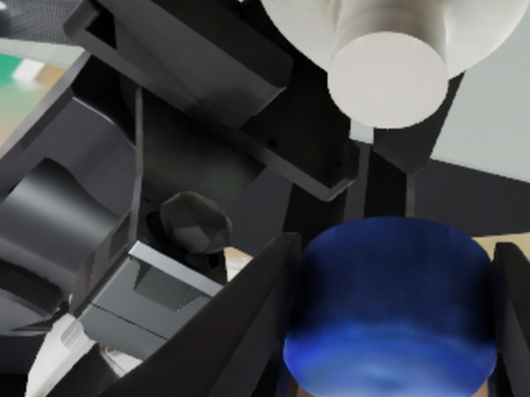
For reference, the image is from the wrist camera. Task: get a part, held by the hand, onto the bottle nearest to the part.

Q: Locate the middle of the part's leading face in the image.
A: (397, 270)

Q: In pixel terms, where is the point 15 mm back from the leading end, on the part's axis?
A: (389, 375)

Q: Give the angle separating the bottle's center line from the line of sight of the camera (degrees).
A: 37 deg

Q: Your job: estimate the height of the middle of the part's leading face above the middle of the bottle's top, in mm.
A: 44.9 mm

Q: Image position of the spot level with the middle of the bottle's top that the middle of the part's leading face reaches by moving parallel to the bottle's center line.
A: (404, 87)

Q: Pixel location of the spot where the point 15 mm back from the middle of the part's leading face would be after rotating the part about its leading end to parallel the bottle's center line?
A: (393, 366)

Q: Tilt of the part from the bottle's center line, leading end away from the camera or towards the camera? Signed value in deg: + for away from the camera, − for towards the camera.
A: -9

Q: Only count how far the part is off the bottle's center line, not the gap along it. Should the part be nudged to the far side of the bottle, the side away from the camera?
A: No

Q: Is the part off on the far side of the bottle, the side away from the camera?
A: Yes

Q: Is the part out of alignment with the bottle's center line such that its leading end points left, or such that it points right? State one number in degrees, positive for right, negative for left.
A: 1
